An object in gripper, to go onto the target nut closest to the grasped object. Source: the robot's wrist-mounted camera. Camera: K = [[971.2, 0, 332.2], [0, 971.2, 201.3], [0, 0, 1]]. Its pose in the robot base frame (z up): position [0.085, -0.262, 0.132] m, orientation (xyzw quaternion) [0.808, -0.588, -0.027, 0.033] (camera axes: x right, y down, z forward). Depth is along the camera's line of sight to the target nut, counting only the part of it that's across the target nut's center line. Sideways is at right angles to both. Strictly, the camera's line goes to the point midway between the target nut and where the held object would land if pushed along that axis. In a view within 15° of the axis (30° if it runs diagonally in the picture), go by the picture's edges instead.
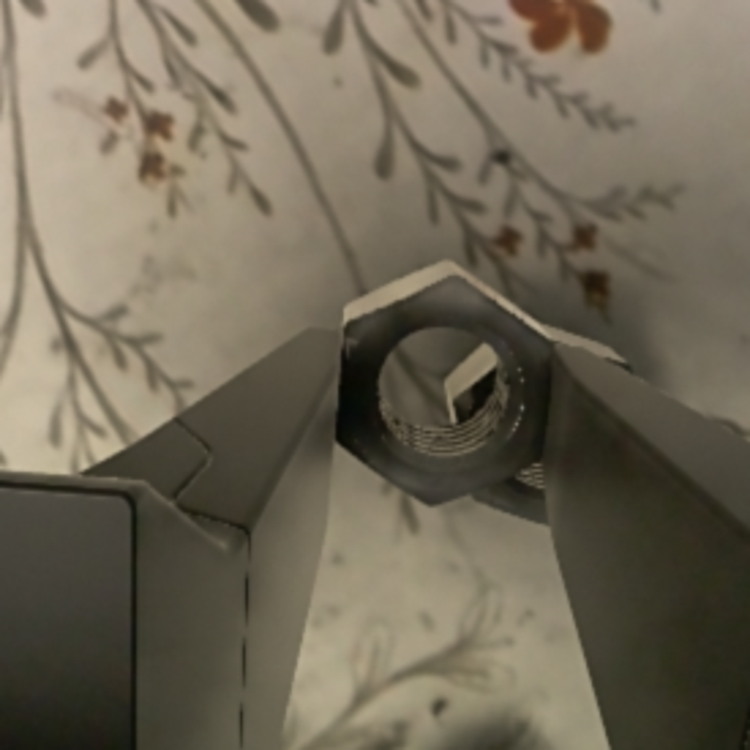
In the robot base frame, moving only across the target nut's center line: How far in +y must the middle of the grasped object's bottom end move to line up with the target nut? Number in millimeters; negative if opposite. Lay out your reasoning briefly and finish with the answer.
Move right ≈ 8.4 mm, along [0.73, -0.68, 0.00]
Move away from the camera ≈ 16.3 mm, along [-0.68, -0.73, 0.00]
y: 8.4 × -0.68 + 16.3 × -0.73 = -17.6 mm
So: -17.6
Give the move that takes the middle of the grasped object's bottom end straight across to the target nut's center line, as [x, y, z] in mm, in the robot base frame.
[-4.9, -17.6, 0.0]
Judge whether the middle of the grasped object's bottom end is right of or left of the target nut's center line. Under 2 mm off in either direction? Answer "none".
Left
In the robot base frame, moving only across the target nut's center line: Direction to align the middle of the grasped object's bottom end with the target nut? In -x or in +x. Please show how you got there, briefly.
Move right ≈ 8.4 mm, along [0.73, -0.68, 0.00]
Move away from the camera ≈ 16.3 mm, along [-0.68, -0.73, 0.00]
x: 8.4 × 0.73 + 16.3 × -0.68 = -5.0 mm
So: -x
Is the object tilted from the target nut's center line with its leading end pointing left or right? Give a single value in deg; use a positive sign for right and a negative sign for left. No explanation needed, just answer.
1
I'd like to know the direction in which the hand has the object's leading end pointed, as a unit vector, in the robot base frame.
[0.02, -0.01, -1.00]
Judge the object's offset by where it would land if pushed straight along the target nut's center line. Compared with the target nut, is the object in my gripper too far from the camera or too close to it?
It's too close to the camera.
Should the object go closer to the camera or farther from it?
Farther
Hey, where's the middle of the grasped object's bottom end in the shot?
[435, 365]
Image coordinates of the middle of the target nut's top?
[552, 435]
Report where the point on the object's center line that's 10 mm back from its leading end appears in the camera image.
[442, 390]
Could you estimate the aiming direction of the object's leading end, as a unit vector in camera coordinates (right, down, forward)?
[0.02, -0.10, 0.99]
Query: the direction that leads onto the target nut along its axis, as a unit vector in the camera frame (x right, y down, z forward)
[0.00, -0.09, 1.00]
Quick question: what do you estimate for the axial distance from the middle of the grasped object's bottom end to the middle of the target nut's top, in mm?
4.4 mm
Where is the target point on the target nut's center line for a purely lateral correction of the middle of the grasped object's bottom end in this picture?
[560, 447]
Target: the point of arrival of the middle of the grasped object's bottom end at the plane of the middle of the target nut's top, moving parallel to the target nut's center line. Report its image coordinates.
[431, 356]
